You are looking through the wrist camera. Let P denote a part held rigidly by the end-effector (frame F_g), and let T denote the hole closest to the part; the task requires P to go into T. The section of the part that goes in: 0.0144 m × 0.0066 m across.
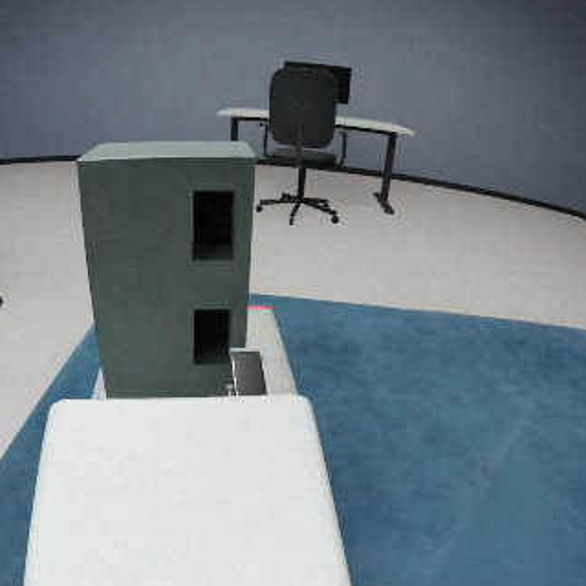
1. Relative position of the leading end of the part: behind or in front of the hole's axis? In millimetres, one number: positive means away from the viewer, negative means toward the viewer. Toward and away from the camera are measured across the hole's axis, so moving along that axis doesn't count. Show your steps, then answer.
Leading end at (241, 367), hole at (211, 338)
Gap along the axis ≈ 26.1 mm
Pushed straight in, it lands at (234, 311)
Its miss has a component of 24.6 px toward the viewer
Scale that way ≈ 3.05 px/mm
Offset = 24.6 / 3.05 = 8.1 mm
Answer: -8.1

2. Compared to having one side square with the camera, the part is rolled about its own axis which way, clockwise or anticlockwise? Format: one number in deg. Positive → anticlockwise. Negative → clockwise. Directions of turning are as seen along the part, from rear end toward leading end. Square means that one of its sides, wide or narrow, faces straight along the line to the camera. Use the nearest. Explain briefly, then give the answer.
Across its leading end, its midline runs from (227, 368) to (256, 367)
Square to the camera, that would run from (227, 369) to (256, 365)
So it's rolled about 9° clockwise
Answer: -9

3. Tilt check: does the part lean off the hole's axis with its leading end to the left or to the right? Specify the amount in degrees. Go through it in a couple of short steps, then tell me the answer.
Leading end at (241, 367)
30 mm back along its center line: (257, 488)
If it were straight, that would be at (254, 468)
The difference has a component of 2.9 px to the right
At about 5.51 px/mm, that's 2.9 / 5.51 = 0.5 mm
Its rear end leans asin(0.5 / 30) = 1° that way, so its leading end points to the left
Answer: left, 1°

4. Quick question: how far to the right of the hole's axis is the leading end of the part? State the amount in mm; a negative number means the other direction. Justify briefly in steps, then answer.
Leading end at (241, 367), hole at (211, 338)
Gap along the axis ≈ 26.1 mm
Pushed straight in, it lands at (234, 311)
Its miss has a component of 24.7 px to the right
Scale that way ≈ 3.56 px/mm
Offset = 24.7 / 3.56 = 6.9 mm
Answer: 6.9

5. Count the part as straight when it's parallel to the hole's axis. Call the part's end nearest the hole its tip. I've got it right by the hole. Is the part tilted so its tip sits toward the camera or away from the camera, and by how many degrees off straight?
Tip toward the camera, 14°

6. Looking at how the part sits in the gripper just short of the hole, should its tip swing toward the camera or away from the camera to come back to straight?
Its tip should swing 14° away from the camera.

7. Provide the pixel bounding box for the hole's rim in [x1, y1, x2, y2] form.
[192, 309, 231, 364]

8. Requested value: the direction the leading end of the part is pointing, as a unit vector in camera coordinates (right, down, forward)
[-0.09, -0.71, 0.70]

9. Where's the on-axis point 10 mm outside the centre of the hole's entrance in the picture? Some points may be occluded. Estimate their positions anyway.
(212, 358)

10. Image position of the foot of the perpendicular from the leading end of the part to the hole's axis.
(214, 397)

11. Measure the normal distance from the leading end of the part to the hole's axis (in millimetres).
10.6 mm
